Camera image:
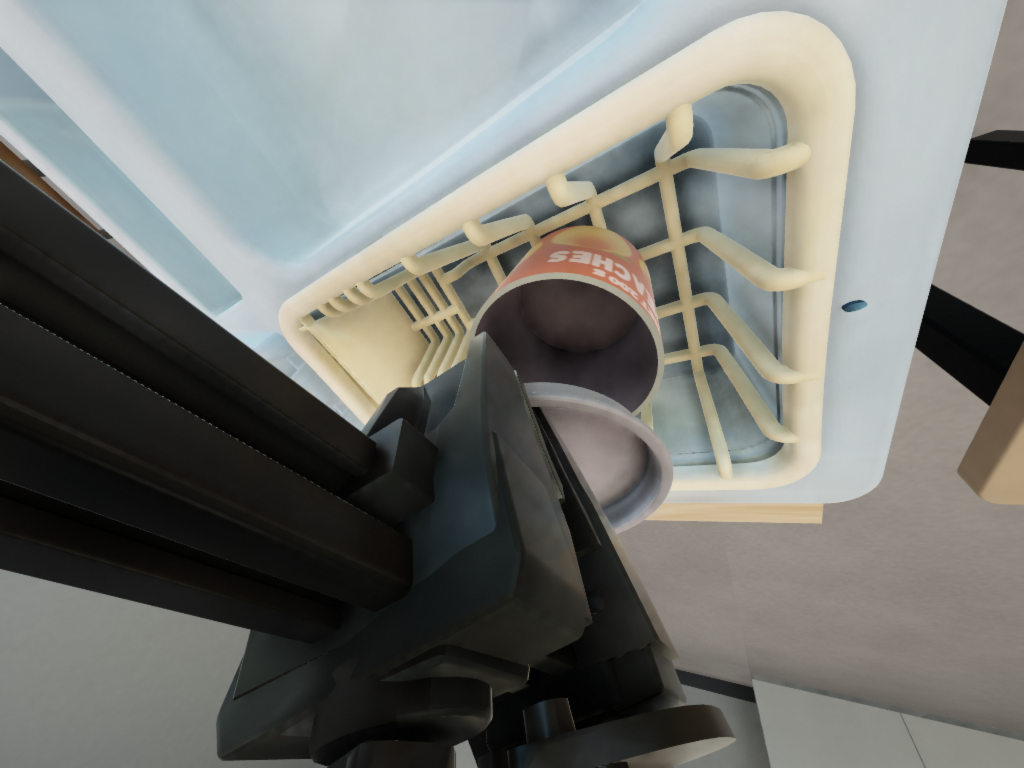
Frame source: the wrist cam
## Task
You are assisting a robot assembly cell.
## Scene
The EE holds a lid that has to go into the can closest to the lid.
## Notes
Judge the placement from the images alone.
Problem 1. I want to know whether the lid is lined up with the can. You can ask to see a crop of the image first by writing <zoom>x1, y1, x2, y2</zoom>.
<zoom>340, 240, 760, 660</zoom>
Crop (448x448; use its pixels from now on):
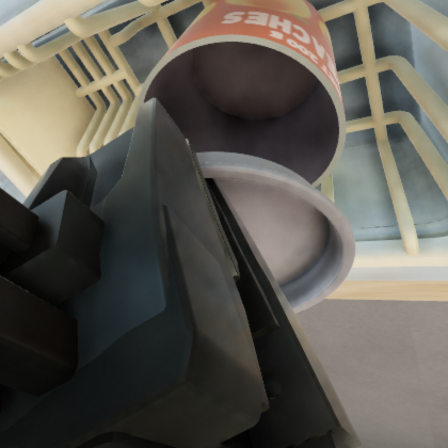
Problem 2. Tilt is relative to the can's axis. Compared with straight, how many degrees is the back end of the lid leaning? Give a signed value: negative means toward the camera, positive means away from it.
-3°
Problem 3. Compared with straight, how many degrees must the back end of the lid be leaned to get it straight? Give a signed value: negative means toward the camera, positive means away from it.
+3°
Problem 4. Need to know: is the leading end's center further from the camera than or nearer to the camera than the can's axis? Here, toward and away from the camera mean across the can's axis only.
further
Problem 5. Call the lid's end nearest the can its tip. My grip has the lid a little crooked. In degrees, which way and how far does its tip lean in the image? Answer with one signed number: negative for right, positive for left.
12°
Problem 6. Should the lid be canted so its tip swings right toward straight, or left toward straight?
Right
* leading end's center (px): (214, 237)
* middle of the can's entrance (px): (232, 136)
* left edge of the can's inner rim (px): (142, 113)
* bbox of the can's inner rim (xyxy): [142, 41, 338, 203]
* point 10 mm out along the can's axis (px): (227, 156)
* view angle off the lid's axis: 53°
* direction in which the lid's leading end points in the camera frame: [0.07, -0.63, 0.77]
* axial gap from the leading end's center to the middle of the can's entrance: 0.0295 m
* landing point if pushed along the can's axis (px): (232, 165)
